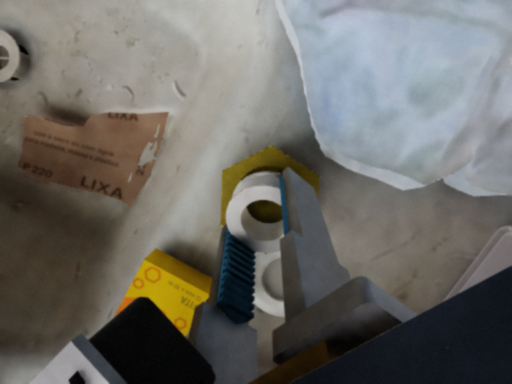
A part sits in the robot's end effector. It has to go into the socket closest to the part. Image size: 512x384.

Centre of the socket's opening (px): (269, 201)
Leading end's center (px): (267, 204)
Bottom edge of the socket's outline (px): (268, 235)
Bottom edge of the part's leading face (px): (268, 234)
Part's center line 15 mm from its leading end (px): (264, 220)
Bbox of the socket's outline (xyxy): [234, 165, 304, 235]
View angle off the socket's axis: 9°
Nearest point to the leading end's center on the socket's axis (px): (269, 204)
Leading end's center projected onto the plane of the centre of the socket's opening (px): (267, 201)
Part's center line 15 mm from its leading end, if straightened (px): (267, 210)

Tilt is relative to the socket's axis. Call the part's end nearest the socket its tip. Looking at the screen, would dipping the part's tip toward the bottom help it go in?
Yes

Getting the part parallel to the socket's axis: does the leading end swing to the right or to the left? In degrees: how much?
Left, 5°
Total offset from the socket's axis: 0.7 mm
